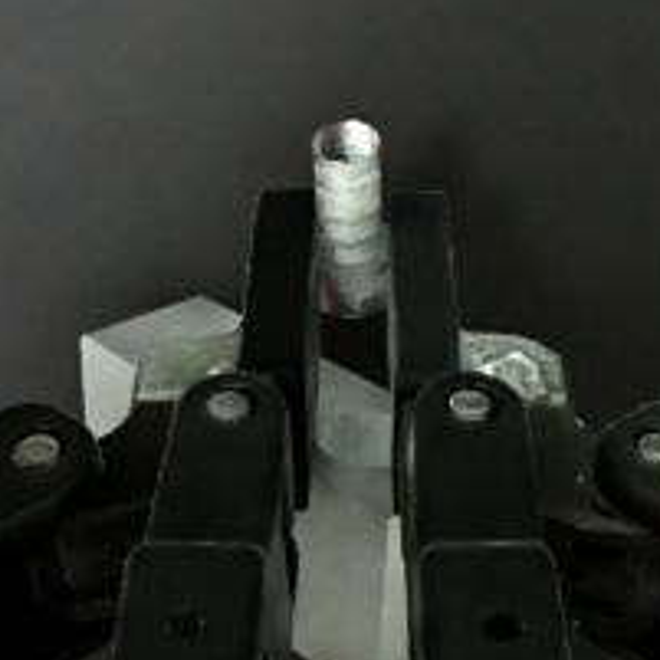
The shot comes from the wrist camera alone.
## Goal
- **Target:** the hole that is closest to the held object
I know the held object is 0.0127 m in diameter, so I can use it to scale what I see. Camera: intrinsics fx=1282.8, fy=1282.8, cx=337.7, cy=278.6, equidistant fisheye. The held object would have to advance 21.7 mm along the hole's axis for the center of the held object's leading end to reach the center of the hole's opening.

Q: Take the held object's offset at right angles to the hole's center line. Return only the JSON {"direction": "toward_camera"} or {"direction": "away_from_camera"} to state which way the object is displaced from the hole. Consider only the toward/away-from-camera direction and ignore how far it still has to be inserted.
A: {"direction": "away_from_camera"}
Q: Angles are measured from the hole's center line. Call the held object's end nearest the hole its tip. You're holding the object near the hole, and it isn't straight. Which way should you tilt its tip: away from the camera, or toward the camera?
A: toward
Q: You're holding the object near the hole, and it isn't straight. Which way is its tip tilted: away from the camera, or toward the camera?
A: away
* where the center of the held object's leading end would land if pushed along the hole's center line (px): (345, 429)
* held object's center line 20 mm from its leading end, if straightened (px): (358, 142)
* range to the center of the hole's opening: 17.7 cm
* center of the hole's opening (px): (369, 438)
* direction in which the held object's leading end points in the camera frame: [0.04, 0.72, 0.70]
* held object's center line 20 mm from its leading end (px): (347, 169)
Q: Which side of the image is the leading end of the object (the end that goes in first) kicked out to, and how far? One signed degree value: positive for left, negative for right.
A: -3.4°
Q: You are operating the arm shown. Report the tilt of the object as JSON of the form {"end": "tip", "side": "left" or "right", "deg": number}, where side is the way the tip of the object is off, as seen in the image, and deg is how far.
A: {"end": "tip", "side": "right", "deg": 3.4}
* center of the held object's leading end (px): (352, 287)
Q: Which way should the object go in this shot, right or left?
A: It should go right.
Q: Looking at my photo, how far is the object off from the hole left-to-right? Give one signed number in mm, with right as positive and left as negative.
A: -3 mm
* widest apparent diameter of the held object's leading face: 97 px
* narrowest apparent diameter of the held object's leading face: 68 px
